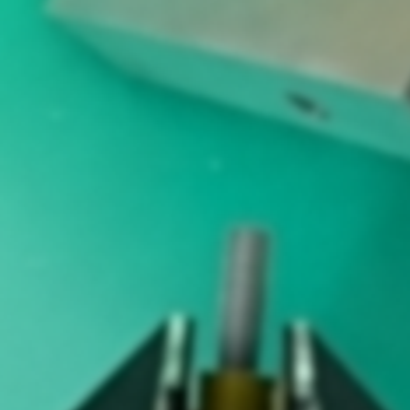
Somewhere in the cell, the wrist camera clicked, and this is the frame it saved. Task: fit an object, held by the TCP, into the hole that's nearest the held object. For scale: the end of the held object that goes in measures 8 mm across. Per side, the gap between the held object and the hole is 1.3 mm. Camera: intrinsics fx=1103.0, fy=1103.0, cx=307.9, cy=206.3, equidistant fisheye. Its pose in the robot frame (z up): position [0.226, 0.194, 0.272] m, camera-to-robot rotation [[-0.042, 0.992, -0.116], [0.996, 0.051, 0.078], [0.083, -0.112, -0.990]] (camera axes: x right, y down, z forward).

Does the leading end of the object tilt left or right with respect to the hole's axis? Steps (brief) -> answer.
Leading end at (250,230)
30 mm back along its center line: (235,392)
If it were straight, that would be at (173,373)
The difference has a component of 63.3 px right
At about 5.49 px/mm, that's 63.3 / 5.49 = 11.5 mm
Its rear end leans asin(11.5 / 30) = 23° that way, so its leading end points left
So: Left
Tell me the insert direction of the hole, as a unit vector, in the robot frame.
[-0.90, 0.43, 0.00]
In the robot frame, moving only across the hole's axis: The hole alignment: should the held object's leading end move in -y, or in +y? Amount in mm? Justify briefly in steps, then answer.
Move right ≈ -1.9 mm, along [0.43, 0.90, -0.02]
Move away from the camera ≈ 5.2 mm, along [-0.01, -0.02, -1.00]
y: -1.9 × 0.9 + 5.2 × -0.02 = -1.8 mm
So: -y, 1.8 mm
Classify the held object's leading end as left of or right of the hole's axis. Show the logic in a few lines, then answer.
Leading end at (250,230), hole at (307,106)
Gap along the axis ≈ 26.8 mm
Pushed straight in, it lands at (318,105)
Its miss has a component of 10.0 px right
Scale that way ≈ 5.24 px/mm
Offset = 10.0 / 5.24 = 1.9 mm
So: Right
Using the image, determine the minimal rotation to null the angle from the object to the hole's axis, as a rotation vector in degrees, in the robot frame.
[2, 5, -23]
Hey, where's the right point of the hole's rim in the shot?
(331,119)
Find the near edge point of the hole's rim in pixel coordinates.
(309,100)
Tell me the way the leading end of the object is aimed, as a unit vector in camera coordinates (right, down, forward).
[0.08, -0.98, 0.21]
